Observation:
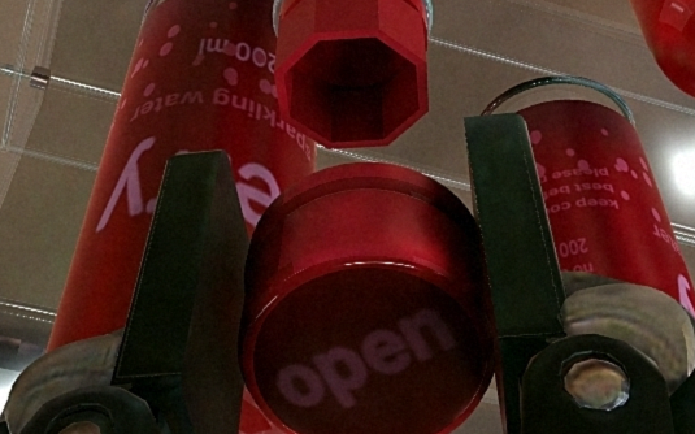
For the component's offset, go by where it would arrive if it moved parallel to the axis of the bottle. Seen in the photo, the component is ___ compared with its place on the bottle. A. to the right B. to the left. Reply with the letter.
A
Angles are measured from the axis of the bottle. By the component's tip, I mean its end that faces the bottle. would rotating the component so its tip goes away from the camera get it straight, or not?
no
